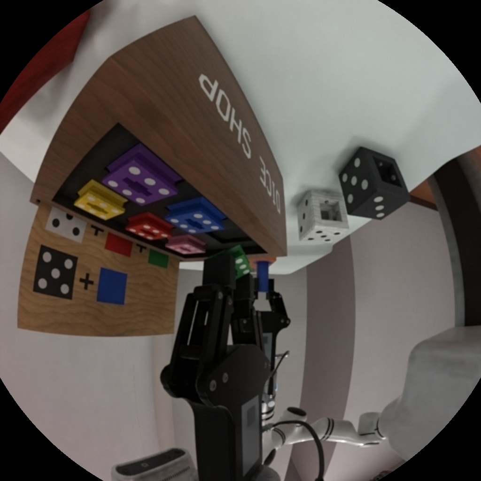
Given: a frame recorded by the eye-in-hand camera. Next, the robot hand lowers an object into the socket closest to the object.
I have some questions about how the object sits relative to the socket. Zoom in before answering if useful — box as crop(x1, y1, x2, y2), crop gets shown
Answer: crop(190, 180, 290, 280)
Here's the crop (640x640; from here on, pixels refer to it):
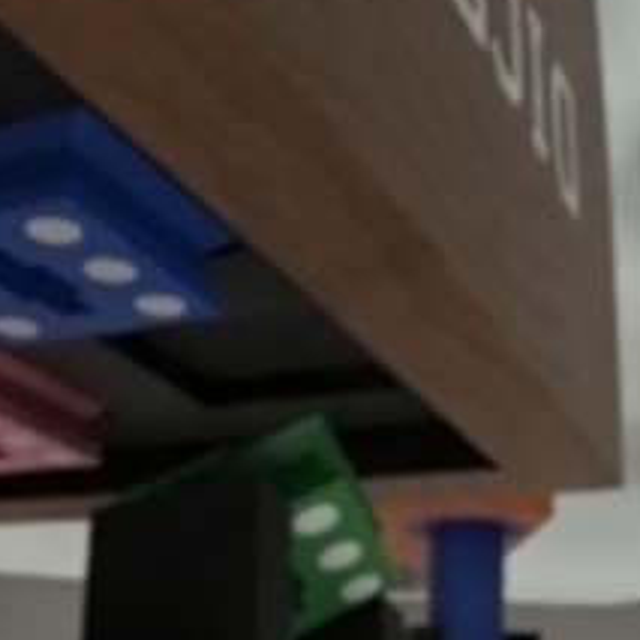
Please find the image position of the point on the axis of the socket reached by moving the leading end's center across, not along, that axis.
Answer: (243, 515)
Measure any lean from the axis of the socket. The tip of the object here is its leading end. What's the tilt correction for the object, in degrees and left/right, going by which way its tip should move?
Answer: 18.8° right
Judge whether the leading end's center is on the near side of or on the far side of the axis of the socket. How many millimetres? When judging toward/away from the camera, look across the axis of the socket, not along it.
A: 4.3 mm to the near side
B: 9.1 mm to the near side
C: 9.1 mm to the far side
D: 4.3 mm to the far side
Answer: A
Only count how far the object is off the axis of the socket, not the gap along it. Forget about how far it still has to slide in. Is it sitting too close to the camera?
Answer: Yes
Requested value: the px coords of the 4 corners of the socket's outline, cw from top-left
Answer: (87, 335), (312, 305), (406, 388), (207, 408)
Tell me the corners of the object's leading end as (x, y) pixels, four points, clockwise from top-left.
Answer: (93, 501), (306, 400), (369, 512), (184, 597)
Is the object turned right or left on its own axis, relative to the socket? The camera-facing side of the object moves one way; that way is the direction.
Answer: right
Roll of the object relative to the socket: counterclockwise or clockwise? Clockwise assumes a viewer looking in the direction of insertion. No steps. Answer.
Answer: clockwise
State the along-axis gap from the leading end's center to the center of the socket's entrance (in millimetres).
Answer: 18.5
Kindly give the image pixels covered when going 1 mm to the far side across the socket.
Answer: 2.8
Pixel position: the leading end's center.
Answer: (239, 507)
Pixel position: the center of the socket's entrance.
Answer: (253, 363)
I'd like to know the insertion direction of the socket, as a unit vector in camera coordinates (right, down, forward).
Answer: [0.04, -0.95, 0.32]
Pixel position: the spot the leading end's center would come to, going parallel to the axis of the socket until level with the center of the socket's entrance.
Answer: (250, 350)
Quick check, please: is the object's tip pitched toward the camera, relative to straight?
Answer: No
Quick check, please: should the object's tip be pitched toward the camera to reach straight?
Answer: Yes
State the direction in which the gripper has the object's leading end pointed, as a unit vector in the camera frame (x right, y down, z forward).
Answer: [-0.31, -0.72, 0.62]
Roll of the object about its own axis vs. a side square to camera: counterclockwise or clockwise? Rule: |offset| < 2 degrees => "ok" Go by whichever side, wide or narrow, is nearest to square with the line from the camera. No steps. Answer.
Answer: counterclockwise
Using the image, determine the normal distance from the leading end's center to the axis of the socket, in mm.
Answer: 4.3
